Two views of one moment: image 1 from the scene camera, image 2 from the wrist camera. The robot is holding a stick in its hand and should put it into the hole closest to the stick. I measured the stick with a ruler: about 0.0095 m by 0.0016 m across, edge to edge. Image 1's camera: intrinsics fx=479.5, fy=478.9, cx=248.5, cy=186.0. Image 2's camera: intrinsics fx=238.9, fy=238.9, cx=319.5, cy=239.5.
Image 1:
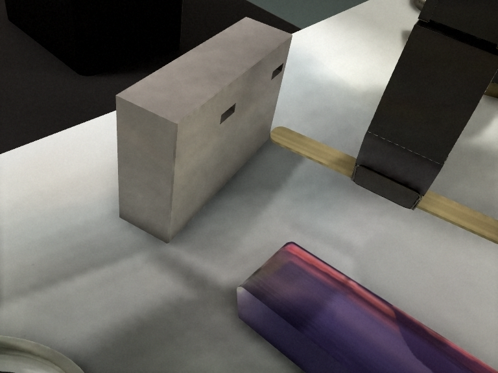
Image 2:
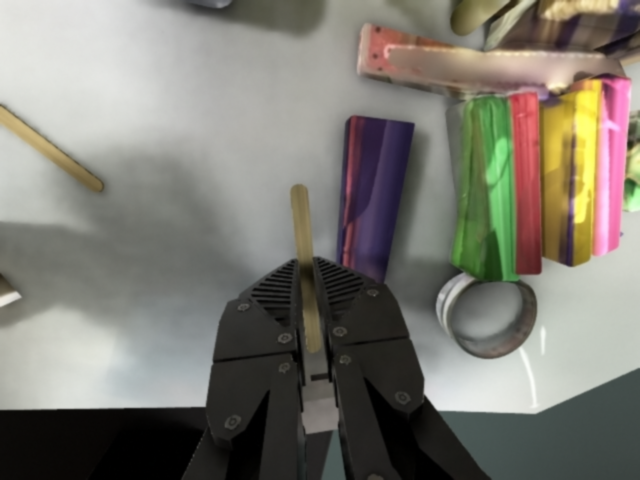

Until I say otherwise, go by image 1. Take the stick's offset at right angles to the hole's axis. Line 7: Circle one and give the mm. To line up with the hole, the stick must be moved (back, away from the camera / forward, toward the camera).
Forward, toward the camera, 1 mm
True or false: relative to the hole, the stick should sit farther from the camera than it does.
False
